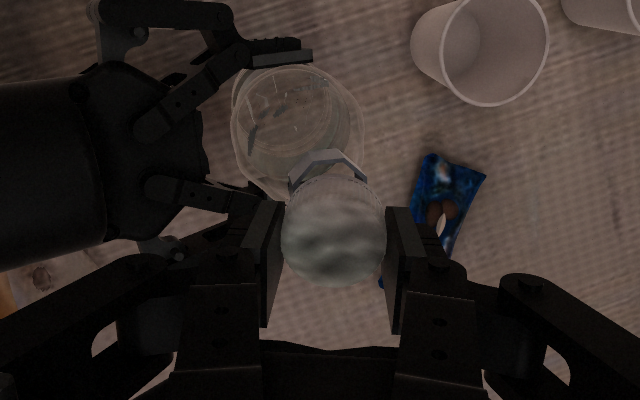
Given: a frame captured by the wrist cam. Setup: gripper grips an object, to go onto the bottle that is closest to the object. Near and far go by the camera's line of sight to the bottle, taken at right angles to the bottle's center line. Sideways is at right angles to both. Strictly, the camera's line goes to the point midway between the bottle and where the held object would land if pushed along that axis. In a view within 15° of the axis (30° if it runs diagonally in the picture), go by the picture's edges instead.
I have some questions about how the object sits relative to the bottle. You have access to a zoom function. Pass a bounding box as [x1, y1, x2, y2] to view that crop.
[190, 80, 400, 290]
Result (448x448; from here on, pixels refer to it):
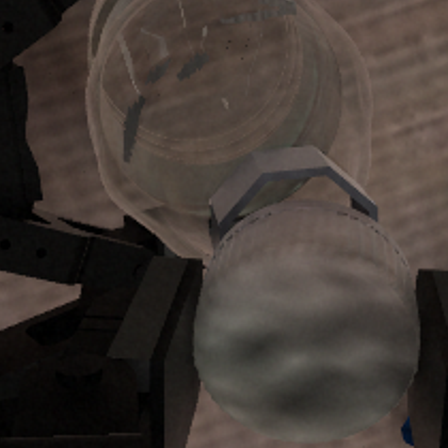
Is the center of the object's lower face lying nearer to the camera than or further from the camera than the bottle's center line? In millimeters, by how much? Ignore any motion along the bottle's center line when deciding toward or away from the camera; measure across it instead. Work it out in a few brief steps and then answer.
Leading end at [308, 295], bottle at [300, 246]
Gap along the axis ≈ 4.8 mm
Pushed straight on, it lands at [302, 284]
Its miss has a component of 34.3 px further from the camera
Scale that way ≈ 6.07 px/mm
Offset = 34.3 / 6.07 = 5.7 mm
Final answer: 5.7 mm further
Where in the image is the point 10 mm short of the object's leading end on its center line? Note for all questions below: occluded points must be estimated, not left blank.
[306, 328]
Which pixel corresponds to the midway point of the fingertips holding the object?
[305, 344]
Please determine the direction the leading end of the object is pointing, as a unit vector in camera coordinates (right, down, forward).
[0.05, -0.43, 0.90]
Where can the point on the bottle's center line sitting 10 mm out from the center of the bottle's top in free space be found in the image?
[312, 268]
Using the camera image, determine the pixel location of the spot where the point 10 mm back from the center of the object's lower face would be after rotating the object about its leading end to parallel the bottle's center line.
[320, 320]
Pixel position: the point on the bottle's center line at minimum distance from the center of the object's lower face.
[306, 257]
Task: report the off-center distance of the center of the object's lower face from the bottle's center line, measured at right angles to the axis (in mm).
6.1
